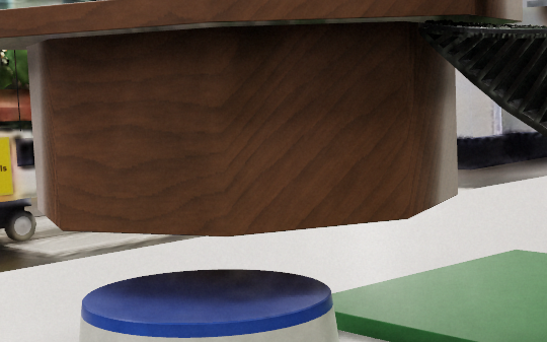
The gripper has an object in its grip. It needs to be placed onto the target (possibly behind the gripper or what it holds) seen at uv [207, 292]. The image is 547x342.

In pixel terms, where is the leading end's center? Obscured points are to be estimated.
[244, 202]
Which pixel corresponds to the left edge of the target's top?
[82, 297]
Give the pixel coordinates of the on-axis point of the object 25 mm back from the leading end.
[240, 109]
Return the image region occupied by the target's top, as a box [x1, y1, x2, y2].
[81, 268, 331, 322]
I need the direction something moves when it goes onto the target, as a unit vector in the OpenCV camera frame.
[0.04, 0.99, 0.11]
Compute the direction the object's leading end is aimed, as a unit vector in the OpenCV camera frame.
[0.05, 0.99, 0.11]
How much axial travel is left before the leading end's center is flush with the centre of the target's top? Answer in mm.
17.3 mm
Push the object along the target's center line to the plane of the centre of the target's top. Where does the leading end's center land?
[246, 266]
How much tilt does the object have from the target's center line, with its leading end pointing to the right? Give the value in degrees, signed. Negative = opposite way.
0.6
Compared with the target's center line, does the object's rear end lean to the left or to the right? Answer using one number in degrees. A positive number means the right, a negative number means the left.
-0.6
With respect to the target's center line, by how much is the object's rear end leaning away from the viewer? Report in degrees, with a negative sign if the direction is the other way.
0.0
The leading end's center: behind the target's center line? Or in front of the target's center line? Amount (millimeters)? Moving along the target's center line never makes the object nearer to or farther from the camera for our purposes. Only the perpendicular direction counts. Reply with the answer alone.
behind, 31.1 mm
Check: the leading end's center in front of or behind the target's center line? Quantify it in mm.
behind, 31.1 mm
